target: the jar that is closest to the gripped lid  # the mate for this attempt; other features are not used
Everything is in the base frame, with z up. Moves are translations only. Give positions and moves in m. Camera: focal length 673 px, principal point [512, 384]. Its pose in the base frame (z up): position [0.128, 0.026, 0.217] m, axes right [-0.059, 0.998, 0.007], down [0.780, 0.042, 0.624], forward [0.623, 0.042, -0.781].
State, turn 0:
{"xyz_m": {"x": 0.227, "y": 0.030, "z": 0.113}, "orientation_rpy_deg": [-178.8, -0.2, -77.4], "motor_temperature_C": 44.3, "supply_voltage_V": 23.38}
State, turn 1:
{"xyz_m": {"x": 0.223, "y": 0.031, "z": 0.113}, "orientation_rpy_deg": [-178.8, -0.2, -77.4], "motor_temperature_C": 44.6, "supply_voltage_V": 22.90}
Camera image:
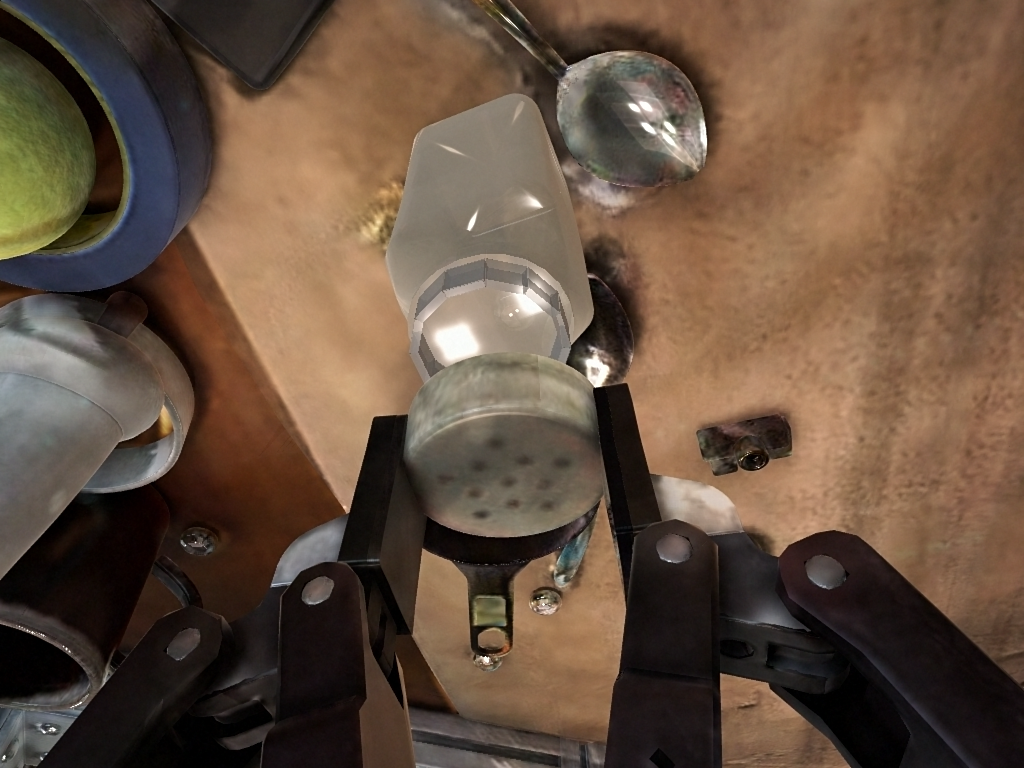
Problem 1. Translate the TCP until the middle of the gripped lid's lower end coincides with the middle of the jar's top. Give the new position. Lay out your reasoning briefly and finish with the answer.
Now at {"x": 0.223, "y": 0.031, "z": 0.113}
Move by {"x": -0.007, "y": -0.004, "z": -0.015}
x: 0.223 - 0.007 = 0.216
y: 0.031 - 0.004 = 0.027
z: 0.113 - 0.015 = 0.098
Final answer: {"x": 0.216, "y": 0.027, "z": 0.098}
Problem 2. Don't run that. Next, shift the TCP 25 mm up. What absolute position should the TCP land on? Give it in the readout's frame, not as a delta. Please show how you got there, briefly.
Now at {"x": 0.223, "y": 0.031, "z": 0.113}
Move by {"x": 0.000, "y": 0.000, "z": 0.025}
x: 0.223 + 0.000 = 0.223
y: 0.031 + 0.000 = 0.031
z: 0.113 + 0.025 = 0.138
Final answer: {"x": 0.223, "y": 0.031, "z": 0.138}
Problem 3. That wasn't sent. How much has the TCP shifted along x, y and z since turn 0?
{"x": -0.004, "y": 0.001, "z": 0.000}
